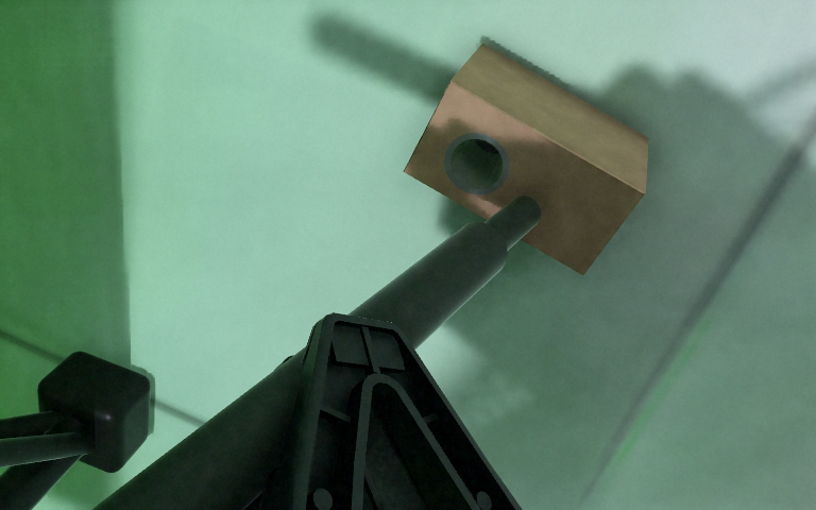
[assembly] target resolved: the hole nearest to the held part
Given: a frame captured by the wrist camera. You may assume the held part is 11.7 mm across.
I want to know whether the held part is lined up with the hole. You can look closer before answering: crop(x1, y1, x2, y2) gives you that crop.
crop(370, 120, 620, 370)
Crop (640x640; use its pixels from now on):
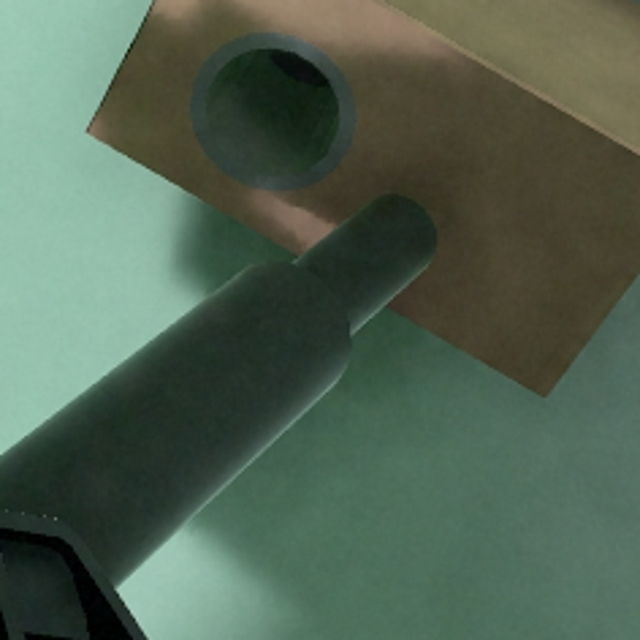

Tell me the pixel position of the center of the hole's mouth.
(272, 113)

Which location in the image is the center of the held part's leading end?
(399, 232)

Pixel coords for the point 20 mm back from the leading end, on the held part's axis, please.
(302, 314)

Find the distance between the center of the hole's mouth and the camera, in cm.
18.3 cm

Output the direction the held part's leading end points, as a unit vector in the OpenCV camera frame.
[0.52, -0.38, 0.77]

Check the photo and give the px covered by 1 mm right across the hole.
10.8

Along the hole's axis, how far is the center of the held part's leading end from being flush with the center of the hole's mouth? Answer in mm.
7.1 mm

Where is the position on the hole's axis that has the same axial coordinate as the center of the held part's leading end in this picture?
(255, 142)

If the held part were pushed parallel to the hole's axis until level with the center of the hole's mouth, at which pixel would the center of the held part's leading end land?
(411, 200)

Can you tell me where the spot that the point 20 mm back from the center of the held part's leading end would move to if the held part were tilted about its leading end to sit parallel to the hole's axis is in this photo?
(362, 336)

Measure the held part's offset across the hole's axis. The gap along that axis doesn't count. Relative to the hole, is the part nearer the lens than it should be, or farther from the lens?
Farther

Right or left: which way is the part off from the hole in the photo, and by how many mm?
Right, 15.0 mm

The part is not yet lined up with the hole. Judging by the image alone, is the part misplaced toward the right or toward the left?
Toward the right
